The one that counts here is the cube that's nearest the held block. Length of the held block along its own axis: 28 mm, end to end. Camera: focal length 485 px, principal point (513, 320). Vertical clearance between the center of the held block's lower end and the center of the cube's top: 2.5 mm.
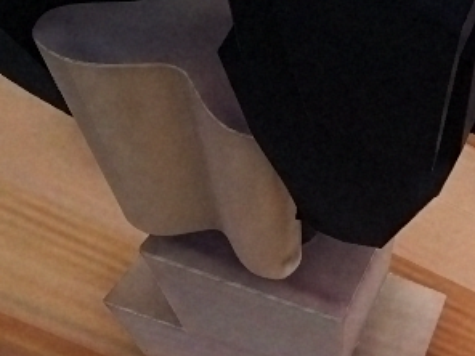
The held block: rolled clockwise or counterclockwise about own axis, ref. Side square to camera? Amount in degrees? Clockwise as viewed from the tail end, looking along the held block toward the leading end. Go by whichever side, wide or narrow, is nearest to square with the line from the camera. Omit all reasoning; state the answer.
32.7 degrees clockwise
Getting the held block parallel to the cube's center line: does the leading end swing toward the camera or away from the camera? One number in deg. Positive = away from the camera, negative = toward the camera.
-0.9
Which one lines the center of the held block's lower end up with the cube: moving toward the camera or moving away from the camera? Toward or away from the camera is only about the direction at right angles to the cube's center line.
toward
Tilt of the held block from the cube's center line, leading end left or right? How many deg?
1.1 degrees left
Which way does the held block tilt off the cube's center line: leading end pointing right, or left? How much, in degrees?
1.1 degrees left
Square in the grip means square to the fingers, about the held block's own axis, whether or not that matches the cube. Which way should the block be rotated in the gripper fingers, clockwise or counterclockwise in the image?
Clockwise
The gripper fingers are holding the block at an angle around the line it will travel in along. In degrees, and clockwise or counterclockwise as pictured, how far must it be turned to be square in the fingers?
1.8 degrees, clockwise
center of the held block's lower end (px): (244, 196)
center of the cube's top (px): (286, 216)
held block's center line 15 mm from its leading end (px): (231, 121)
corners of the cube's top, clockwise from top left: (237, 122), (406, 190), (343, 322), (131, 248)
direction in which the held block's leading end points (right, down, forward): [-0.35, 0.44, 0.83]
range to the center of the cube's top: 8.9 cm
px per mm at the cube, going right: 6.7
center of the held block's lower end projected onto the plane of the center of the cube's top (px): (246, 207)
